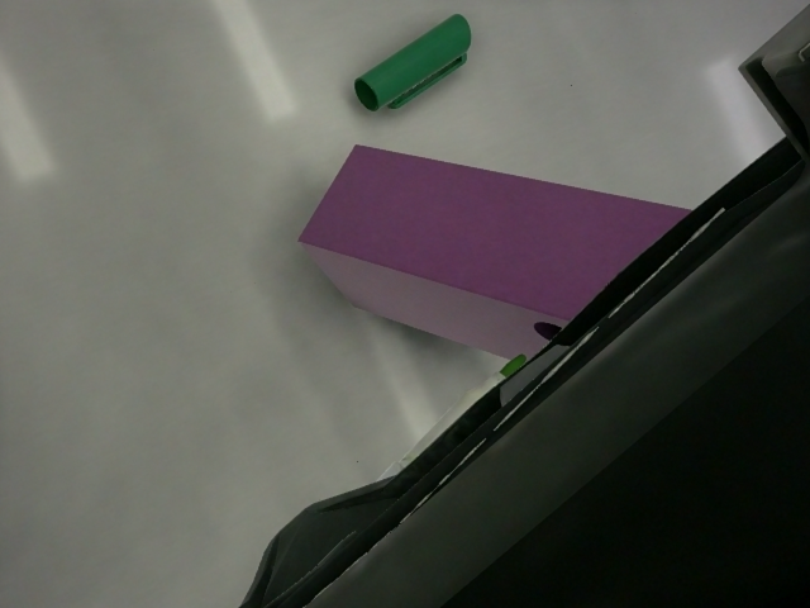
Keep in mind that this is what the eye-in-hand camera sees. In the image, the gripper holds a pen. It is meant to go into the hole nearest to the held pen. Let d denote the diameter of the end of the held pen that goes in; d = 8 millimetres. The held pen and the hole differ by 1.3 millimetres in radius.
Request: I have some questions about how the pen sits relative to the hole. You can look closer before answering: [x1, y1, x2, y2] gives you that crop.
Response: [490, 260, 640, 410]
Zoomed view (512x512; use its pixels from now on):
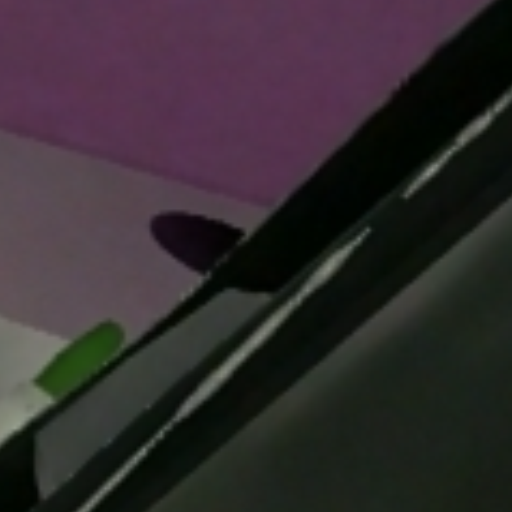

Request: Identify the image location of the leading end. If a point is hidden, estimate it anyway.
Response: (118, 324)

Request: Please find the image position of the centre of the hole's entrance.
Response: (226, 255)

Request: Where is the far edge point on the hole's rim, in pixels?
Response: (213, 281)

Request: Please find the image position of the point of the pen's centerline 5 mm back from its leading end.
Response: (68, 380)

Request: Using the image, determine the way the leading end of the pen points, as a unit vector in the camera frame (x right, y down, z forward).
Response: [0.69, -0.69, 0.24]

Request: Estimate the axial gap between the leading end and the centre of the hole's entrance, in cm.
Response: 0.58

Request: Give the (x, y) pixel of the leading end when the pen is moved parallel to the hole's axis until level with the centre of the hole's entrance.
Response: (154, 248)

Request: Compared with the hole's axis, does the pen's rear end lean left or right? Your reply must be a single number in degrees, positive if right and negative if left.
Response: -17

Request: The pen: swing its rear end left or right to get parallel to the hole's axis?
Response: Right

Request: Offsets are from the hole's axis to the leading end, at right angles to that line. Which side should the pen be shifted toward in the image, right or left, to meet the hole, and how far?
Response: Right, 4.3 mm

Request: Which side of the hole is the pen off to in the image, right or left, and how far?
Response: Left, 4.3 mm

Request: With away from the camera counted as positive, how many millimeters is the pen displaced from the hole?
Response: 4.2 mm

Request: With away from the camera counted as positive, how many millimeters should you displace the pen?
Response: -4.2 mm
